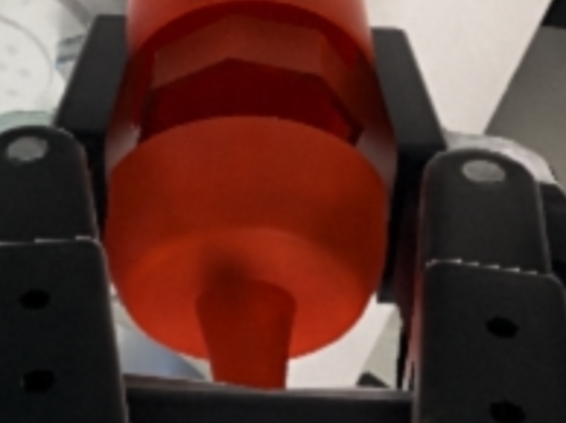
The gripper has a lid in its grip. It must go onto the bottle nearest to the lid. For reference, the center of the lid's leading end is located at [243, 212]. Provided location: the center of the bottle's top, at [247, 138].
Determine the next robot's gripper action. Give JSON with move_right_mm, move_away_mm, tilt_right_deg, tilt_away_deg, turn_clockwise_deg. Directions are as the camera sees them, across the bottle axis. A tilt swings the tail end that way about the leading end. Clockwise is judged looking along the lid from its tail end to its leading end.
{"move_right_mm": 0.1, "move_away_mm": -1.6, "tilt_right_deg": -1, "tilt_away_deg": 1, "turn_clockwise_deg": 0}
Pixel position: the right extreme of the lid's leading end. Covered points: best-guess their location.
[389, 216]
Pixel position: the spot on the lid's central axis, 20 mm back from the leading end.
[242, 360]
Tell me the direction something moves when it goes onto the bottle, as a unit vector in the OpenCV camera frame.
[0.06, -0.69, 0.72]
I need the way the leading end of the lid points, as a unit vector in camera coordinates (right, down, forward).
[0.04, -0.68, 0.74]
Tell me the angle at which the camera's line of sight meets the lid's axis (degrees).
52.2°
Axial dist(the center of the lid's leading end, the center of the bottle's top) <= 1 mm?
no
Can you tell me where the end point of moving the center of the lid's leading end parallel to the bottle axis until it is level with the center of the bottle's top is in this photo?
[245, 146]
